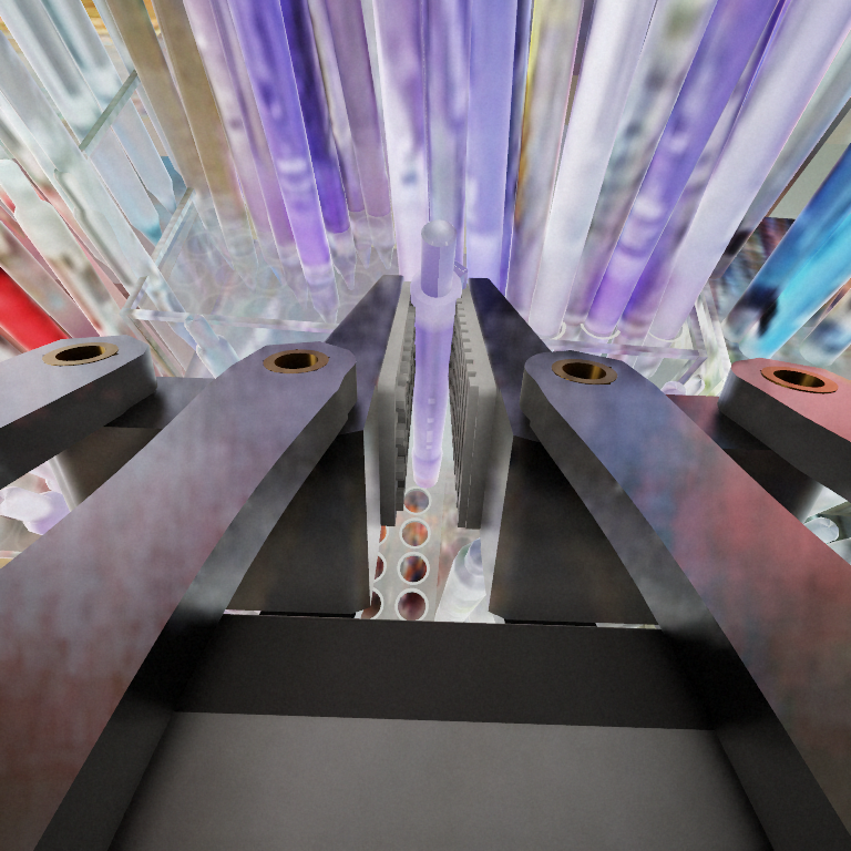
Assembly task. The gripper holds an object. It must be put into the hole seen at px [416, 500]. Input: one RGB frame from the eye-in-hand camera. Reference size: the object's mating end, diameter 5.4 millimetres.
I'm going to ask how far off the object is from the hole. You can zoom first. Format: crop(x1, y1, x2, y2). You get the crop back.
crop(350, 410, 470, 530)
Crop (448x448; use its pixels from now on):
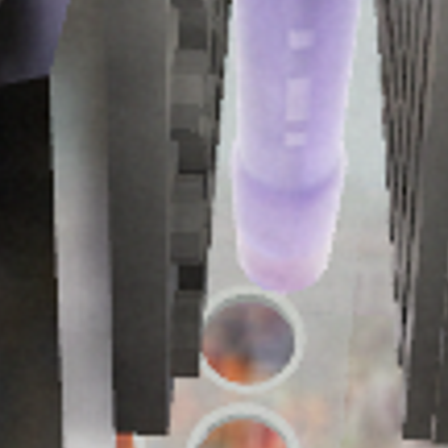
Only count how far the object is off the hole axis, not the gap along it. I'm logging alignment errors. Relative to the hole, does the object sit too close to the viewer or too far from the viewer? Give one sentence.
It sits too far from the viewer.
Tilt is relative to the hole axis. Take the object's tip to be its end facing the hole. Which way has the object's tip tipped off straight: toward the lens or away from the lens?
Away from the lens, by 4°.
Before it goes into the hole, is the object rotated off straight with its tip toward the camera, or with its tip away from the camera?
It's rotated with its tip away from the camera.
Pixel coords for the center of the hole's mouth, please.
[248, 338]
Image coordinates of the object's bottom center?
[281, 290]
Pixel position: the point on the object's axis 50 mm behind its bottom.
[289, 136]
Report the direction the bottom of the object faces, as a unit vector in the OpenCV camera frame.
[-0.02, 0.41, 0.91]
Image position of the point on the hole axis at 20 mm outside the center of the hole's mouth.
[247, 277]
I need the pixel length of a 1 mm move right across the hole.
8.3
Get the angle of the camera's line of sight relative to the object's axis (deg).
17°
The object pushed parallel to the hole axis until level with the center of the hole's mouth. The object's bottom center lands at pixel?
[281, 303]
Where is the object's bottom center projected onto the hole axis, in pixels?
[248, 325]
